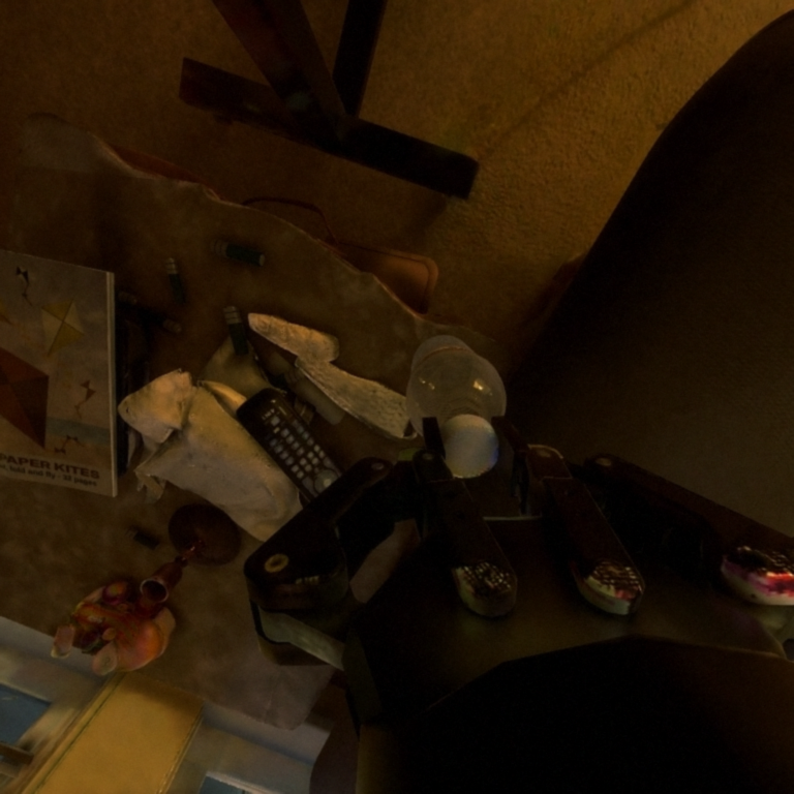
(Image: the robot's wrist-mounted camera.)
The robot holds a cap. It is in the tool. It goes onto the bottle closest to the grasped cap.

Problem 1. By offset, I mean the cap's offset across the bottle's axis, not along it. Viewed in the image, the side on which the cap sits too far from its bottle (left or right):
Left

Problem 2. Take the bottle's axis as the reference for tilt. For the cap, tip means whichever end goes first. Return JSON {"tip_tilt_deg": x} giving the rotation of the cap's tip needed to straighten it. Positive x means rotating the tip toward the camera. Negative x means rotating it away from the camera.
{"tip_tilt_deg": -9}

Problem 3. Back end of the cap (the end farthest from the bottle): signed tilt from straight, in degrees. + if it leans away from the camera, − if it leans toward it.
9°

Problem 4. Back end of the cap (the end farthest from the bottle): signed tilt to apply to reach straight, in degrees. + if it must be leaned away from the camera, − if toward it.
-9°
